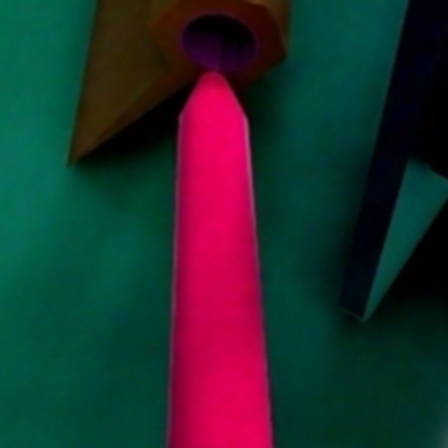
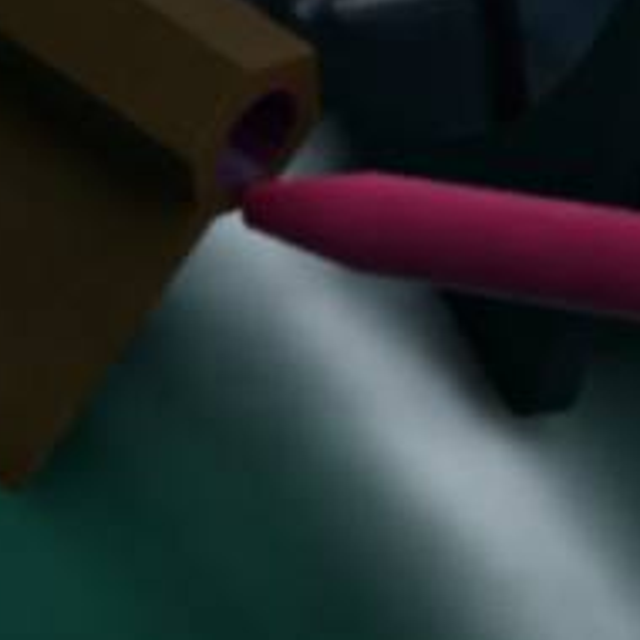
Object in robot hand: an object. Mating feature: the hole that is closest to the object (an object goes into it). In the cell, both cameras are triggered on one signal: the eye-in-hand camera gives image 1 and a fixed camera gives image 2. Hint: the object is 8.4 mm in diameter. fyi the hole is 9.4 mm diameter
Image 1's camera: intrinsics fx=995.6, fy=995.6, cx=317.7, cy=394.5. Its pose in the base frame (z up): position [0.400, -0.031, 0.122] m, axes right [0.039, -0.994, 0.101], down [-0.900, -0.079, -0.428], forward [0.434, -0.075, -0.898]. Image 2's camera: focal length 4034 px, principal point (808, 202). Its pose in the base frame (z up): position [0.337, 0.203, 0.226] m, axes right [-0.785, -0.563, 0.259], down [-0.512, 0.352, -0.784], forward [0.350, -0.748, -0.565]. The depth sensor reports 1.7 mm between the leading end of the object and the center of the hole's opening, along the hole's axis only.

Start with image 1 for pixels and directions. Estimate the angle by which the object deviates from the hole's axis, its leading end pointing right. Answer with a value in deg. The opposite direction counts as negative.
-3
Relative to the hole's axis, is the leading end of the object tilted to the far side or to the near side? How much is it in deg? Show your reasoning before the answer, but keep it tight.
If it were straight, the object would be seen about 48° from end-on
It's seen about 24° from end-on
Its tail end leans 48 - 24 = 24° to the near side, so its leading end points to the far side
Final answer: Far side, 24°
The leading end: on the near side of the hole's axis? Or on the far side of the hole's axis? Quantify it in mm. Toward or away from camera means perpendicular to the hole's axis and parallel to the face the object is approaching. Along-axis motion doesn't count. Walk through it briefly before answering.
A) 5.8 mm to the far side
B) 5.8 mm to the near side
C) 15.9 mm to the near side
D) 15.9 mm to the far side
Image 1: leading end at (212, 86), hole at (219, 43)
Image 2: leading end at (255, 206), hole at (257, 137)
Let g be the gap along the axis, d the offset away from image 1's camera, and s the offset to the right in image 1
s ≈ -0.3 mm
In image 1 it looks 5.3 mm out along the axis: 0.71 g + 0.7 d = 5.3
In image 2 it looks 4.8 mm across the axis (down is positive): 0.8 d - 0.6 s = 4.8
Solving: g = 1.8 mm, d = 5.8 mm
Final answer: A
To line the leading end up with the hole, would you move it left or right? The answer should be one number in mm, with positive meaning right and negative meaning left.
+0.3
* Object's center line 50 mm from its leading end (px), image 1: (217, 318)
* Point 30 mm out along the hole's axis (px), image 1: (197, 243)
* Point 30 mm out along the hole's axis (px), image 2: (531, 326)
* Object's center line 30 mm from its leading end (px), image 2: (554, 252)
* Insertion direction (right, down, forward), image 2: [-0.78, -0.51, 0.35]
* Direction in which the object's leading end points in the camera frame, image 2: [-0.87, -0.12, 0.48]
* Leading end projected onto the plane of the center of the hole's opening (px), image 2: (239, 195)
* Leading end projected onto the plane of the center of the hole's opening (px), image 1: (213, 76)
